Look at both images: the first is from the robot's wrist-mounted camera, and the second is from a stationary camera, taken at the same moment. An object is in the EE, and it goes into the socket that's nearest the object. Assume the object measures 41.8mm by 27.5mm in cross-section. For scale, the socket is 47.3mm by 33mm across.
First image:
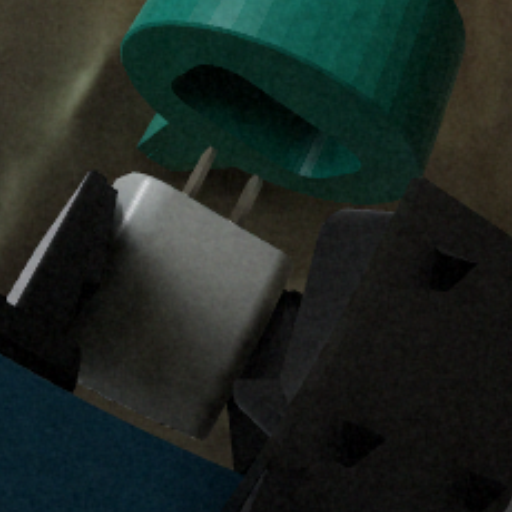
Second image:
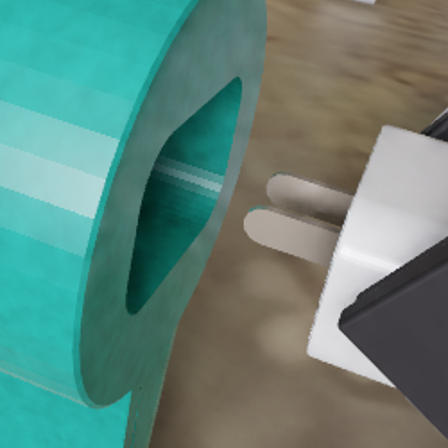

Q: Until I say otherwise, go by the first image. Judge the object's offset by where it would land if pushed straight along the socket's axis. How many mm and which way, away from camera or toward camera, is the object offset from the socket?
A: 5 mm toward the camera.
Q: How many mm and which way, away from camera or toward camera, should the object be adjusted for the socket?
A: 5 mm away from the camera.
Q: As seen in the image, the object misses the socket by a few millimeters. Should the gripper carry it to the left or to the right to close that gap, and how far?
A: To the right, 2 mm
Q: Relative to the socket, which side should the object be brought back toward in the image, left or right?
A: Right
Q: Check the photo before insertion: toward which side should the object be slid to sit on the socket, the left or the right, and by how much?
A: The right, 2 mm
